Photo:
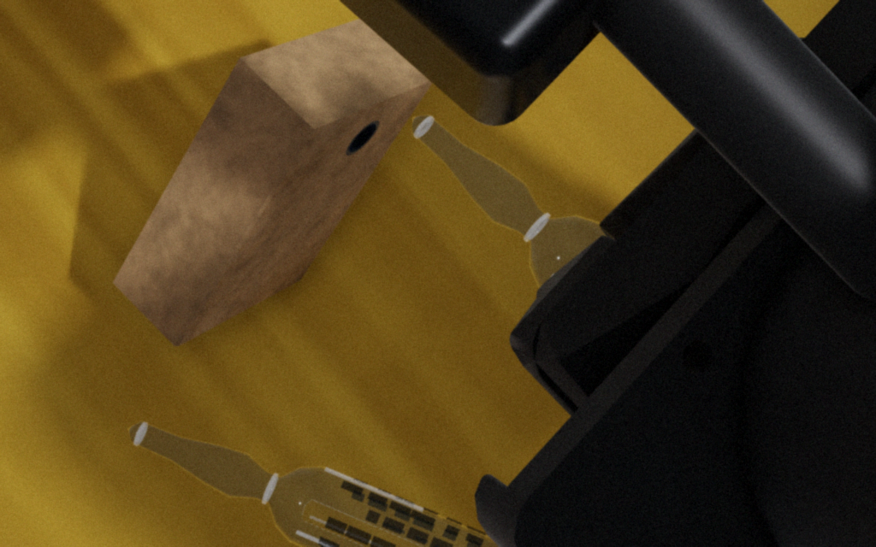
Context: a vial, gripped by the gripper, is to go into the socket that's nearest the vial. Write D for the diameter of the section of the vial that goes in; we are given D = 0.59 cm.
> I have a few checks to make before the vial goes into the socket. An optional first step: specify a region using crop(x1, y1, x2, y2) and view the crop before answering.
crop(300, 0, 580, 280)
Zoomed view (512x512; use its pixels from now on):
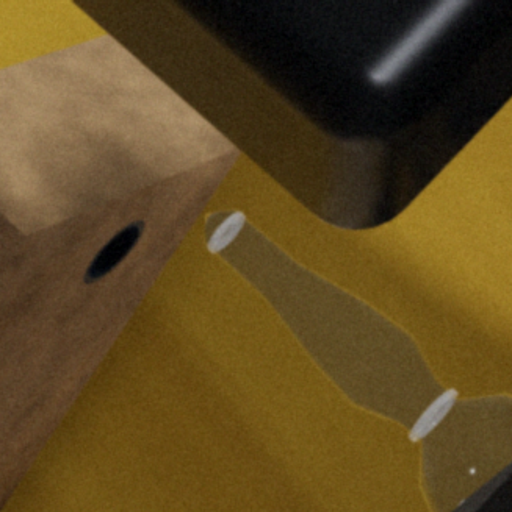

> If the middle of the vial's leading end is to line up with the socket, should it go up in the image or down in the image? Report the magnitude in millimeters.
9.4 mm down

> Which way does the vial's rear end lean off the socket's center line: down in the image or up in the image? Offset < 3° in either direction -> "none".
none
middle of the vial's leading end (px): (205,213)
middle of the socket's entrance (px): (114,252)
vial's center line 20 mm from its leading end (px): (346,338)
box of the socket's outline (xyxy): [89, 226, 138, 277]
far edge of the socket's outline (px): (121,258)
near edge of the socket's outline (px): (106,245)
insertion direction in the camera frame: [-0.71, -0.68, 0.18]
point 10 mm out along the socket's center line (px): (181,316)
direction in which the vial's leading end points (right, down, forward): [-0.73, -0.66, 0.19]

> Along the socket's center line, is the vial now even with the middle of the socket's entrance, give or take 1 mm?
no
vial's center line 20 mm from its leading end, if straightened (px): (342,343)
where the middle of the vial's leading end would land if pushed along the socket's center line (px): (177,187)
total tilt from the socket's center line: 2°
